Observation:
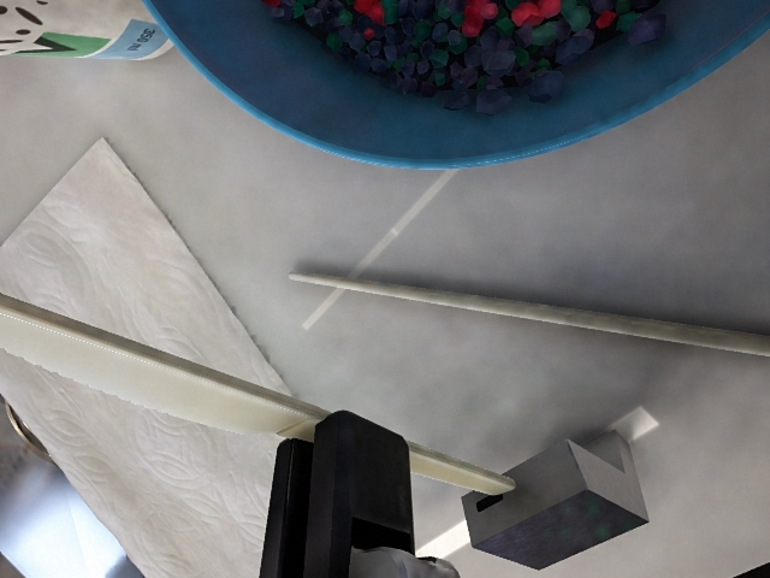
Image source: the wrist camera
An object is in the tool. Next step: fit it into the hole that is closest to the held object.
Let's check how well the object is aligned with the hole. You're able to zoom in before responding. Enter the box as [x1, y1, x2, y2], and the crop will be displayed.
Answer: [440, 410, 590, 560]
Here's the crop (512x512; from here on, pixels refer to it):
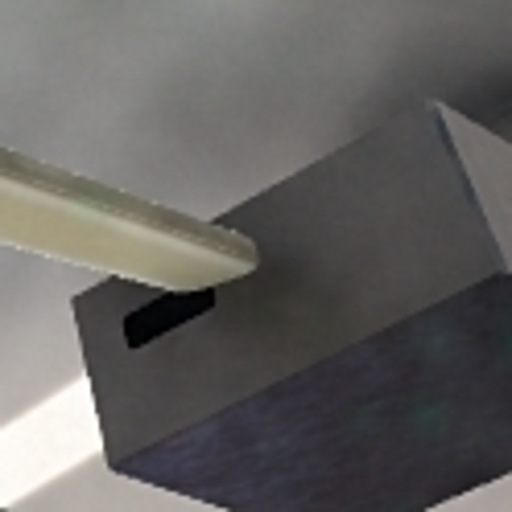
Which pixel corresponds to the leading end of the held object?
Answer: (224, 268)
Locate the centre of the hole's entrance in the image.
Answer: (168, 311)
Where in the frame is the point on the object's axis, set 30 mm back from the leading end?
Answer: (25, 204)
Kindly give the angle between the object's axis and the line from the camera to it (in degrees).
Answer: 31°
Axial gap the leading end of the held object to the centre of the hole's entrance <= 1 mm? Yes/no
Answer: Yes
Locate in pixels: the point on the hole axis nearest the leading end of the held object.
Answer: (163, 309)
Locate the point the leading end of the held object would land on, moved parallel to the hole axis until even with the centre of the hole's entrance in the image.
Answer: (229, 270)
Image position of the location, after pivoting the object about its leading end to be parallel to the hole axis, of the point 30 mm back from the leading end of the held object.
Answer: (0, 166)
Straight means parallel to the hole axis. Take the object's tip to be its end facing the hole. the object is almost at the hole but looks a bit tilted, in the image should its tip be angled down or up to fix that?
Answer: its tip should be angled down.
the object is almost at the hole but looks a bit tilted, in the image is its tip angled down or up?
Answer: its tip is angled up.
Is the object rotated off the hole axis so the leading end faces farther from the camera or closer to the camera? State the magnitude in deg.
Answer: Farther, 7°
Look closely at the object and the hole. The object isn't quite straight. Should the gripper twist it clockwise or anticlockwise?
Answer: anticlockwise
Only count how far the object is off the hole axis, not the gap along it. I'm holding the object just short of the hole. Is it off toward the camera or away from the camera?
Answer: It's off toward the camera.
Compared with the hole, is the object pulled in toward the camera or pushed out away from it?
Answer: Pulled in
